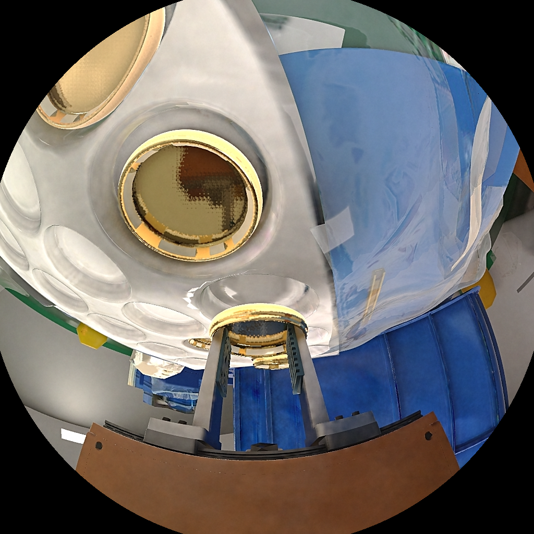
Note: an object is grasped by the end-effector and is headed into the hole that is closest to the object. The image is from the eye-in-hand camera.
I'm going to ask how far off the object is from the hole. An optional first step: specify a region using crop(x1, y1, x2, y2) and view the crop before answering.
crop(140, 190, 390, 440)
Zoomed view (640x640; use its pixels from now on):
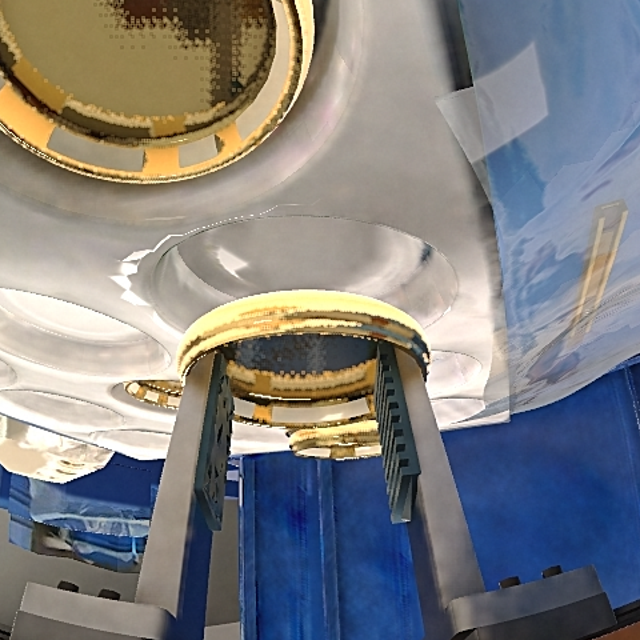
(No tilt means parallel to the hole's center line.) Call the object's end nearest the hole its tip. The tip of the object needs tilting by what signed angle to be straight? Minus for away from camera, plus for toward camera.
+7.5°
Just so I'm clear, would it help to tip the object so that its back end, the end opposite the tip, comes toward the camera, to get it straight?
No
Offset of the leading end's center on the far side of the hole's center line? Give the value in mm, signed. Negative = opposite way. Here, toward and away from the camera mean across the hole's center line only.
4.0
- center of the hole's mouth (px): [304, 307]
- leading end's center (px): [303, 354]
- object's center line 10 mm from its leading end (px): [304, 388]
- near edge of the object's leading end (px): [301, 285]
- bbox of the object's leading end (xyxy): [182, 285, 424, 399]
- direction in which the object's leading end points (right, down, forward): [-0.05, -0.70, 0.71]
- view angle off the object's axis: 62.7 degrees
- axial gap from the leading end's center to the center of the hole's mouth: 12.5 mm
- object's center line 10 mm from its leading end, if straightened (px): [304, 389]
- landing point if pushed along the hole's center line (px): [302, 313]
